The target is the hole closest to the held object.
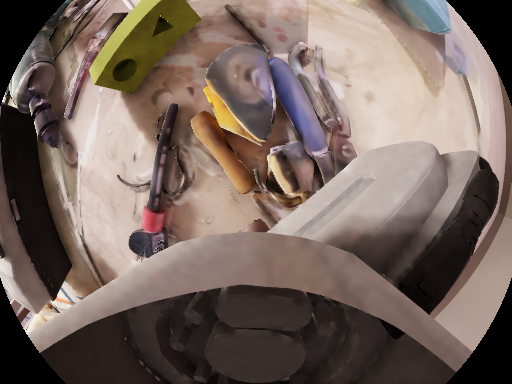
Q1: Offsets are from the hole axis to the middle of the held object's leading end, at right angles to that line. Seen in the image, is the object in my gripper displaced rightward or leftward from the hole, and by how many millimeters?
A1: Rightward, 7.0 mm
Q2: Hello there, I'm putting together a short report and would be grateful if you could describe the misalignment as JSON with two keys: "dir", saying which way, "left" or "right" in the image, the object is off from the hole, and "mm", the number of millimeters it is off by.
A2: {"dir": "right", "mm": 7.0}
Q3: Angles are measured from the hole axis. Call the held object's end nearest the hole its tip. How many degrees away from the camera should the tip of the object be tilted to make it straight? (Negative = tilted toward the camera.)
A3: -16°
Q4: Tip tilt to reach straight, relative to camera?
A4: 16° toward the camera.
